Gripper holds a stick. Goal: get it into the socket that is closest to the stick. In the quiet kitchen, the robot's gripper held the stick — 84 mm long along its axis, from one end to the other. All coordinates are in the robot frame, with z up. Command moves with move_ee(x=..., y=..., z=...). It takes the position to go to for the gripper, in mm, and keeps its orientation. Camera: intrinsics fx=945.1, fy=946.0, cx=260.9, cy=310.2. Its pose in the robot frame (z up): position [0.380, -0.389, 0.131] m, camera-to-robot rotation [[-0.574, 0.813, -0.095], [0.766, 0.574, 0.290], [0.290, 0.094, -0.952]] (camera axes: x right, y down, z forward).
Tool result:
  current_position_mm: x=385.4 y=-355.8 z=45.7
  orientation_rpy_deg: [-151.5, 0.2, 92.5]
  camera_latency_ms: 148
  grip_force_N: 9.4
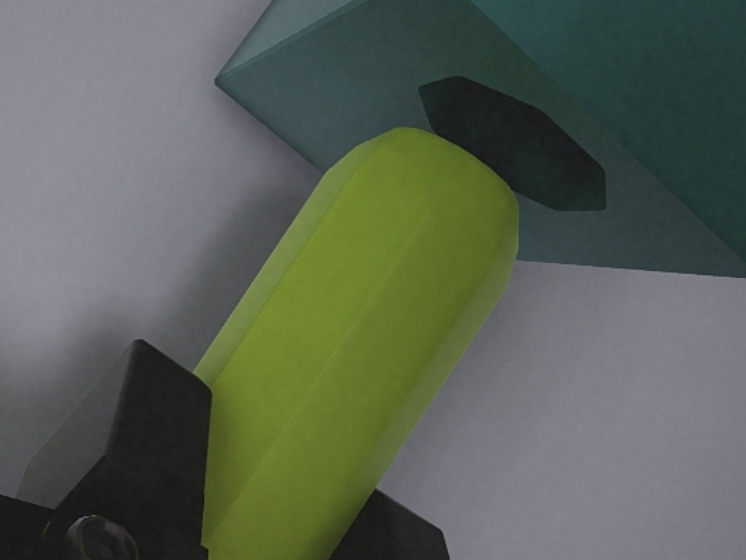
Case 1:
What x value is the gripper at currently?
385.4
